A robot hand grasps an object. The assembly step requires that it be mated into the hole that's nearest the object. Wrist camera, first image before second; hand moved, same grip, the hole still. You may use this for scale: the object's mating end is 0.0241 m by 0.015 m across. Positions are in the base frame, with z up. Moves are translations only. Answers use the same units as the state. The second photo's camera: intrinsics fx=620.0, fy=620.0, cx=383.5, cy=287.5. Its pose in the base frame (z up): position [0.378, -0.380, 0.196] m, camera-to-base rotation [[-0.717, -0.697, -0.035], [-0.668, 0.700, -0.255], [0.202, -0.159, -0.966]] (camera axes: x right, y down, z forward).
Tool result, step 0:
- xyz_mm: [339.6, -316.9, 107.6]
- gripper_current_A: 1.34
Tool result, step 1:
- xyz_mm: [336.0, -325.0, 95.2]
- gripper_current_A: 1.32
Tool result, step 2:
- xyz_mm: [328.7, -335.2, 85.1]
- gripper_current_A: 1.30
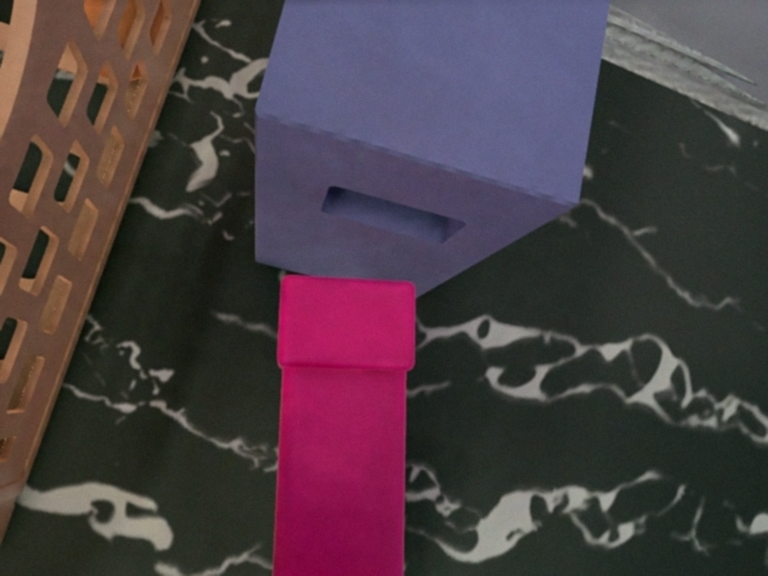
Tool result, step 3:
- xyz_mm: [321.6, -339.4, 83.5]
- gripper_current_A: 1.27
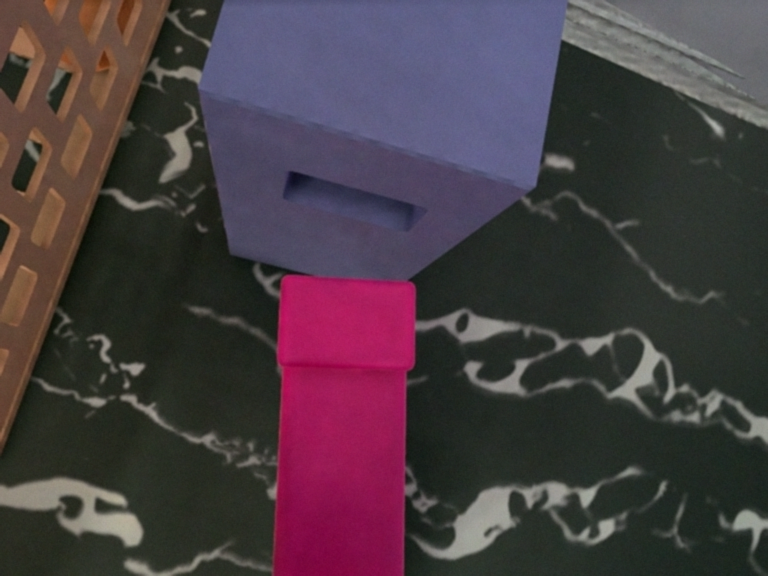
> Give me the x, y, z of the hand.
[321.6, -339.4, 83.5]

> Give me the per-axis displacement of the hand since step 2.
[-7.1, -4.2, -1.6]

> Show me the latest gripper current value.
1.27 A

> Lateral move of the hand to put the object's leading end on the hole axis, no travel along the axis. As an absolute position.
[323.4, -338.3, 80.7]

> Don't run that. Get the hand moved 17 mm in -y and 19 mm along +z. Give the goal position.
[321.6, -356.4, 102.5]
